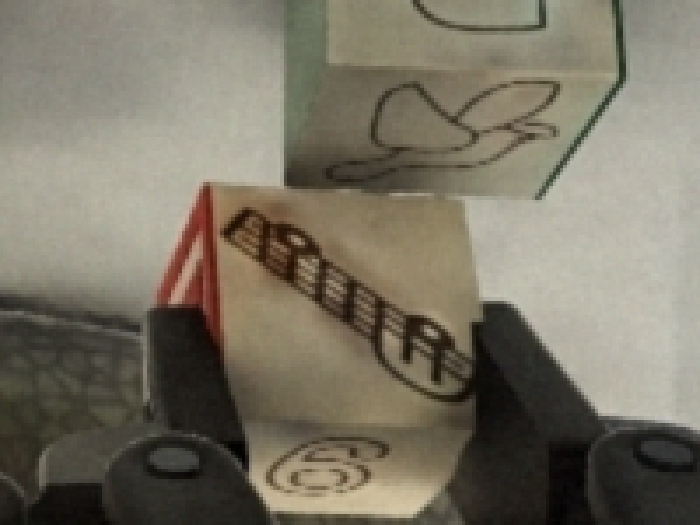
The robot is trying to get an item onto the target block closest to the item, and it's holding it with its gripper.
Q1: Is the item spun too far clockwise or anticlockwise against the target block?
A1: clockwise
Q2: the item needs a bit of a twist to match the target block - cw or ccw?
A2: ccw
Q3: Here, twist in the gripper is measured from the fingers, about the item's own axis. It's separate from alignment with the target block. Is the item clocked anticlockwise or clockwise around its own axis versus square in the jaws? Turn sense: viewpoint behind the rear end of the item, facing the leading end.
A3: clockwise
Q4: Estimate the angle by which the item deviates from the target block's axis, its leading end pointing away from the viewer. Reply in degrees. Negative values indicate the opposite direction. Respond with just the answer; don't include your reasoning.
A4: 4
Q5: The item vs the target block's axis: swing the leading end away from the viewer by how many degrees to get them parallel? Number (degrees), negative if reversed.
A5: -4
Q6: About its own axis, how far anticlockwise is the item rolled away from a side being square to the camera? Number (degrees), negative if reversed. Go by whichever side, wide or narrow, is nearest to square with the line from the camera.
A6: -17
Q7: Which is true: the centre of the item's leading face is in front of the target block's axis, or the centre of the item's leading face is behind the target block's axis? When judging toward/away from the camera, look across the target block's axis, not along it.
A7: behind
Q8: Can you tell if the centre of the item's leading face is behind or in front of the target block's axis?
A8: behind
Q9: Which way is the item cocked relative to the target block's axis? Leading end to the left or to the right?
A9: left
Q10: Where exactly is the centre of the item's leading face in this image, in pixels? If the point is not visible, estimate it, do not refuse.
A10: [302, 249]
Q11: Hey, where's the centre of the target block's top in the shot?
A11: [441, 138]
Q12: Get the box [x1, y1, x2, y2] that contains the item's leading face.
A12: [157, 180, 465, 308]
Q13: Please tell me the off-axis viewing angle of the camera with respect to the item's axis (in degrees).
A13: 62
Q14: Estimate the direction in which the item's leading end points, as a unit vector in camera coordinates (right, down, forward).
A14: [0.00, -0.88, 0.47]
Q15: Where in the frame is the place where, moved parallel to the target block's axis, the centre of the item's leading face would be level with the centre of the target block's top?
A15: [301, 203]
